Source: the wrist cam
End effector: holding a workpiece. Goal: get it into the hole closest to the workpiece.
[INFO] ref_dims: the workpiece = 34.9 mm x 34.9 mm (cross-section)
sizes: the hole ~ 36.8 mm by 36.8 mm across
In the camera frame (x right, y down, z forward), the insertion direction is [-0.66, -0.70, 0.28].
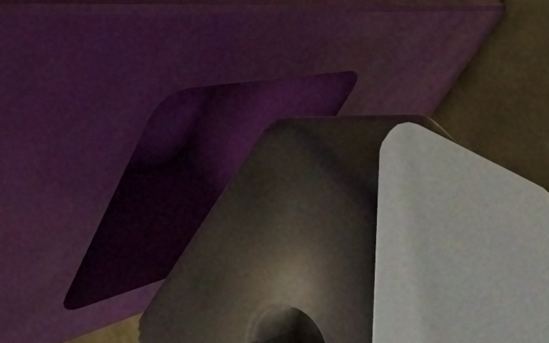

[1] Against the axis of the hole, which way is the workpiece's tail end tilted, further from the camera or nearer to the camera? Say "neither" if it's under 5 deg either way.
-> neither
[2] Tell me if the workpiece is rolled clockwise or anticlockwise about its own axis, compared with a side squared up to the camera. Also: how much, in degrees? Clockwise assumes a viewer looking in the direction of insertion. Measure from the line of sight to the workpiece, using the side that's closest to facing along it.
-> anticlockwise, 31 deg
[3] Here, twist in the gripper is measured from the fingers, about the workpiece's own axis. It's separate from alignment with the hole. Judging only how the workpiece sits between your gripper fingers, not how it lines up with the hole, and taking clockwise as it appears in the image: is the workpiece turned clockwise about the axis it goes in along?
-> Yes
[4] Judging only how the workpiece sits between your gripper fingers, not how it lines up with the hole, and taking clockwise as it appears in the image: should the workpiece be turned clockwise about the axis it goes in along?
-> No
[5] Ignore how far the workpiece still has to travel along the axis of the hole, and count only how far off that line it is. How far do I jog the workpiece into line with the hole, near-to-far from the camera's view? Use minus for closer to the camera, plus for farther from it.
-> +4 mm
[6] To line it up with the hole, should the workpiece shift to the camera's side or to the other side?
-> the other side
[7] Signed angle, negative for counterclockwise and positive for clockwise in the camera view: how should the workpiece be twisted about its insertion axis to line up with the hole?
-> -7°
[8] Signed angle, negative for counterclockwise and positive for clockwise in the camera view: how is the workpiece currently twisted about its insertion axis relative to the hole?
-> 7°
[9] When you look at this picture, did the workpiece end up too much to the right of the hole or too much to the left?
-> right
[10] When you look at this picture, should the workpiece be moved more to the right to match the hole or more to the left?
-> left
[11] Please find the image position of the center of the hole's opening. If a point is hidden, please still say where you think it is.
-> [217, 187]
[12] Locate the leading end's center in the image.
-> [281, 212]
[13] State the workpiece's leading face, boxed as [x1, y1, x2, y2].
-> [120, 106, 421, 332]
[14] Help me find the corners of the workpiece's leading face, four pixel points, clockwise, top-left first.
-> [266, 107], [421, 106], [291, 279], [120, 332]
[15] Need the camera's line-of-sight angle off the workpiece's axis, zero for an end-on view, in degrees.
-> 68 deg
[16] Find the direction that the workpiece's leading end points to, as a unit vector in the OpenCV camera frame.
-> [-0.66, -0.69, 0.30]
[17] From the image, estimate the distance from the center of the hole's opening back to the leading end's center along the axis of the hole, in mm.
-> 10 mm
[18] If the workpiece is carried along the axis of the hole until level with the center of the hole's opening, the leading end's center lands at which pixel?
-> [231, 157]
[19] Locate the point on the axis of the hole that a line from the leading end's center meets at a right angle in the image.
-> [265, 241]
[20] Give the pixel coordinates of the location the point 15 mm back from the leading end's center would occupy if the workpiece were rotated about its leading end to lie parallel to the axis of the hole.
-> [360, 299]
